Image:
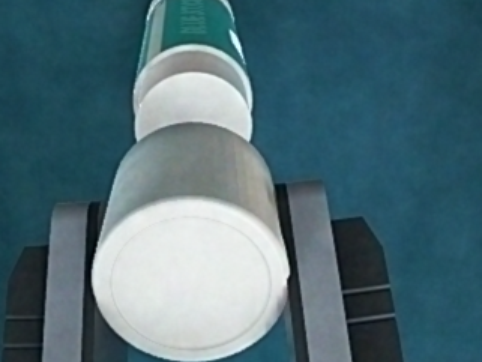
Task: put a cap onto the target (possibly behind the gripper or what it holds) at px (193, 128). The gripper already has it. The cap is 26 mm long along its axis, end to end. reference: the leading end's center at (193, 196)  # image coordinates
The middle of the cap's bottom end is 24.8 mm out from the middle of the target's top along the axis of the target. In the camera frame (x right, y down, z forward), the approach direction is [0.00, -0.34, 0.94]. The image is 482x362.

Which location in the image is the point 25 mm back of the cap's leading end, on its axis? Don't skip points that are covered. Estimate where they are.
(190, 283)
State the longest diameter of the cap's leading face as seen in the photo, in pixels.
160 px
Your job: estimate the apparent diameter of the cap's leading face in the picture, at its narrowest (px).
143 px
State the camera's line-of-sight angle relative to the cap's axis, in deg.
26°
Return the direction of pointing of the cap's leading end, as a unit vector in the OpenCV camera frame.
[0.02, -0.32, 0.95]
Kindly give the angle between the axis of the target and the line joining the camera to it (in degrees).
22°
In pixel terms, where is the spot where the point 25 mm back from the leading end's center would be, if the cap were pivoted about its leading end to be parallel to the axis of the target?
(194, 286)
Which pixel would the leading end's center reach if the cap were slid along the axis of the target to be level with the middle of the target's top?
(192, 135)
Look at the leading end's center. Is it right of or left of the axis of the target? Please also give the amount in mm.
left, 0.2 mm
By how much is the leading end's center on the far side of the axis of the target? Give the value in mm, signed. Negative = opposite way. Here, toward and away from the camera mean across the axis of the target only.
1.5
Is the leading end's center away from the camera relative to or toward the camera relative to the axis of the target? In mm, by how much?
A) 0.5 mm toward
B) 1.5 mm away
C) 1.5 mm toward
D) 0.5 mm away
B
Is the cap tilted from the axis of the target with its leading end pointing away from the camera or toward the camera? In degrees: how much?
away, 1°
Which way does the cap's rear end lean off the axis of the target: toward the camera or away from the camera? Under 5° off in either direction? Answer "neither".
neither
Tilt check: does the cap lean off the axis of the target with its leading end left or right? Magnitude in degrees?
right, 1°
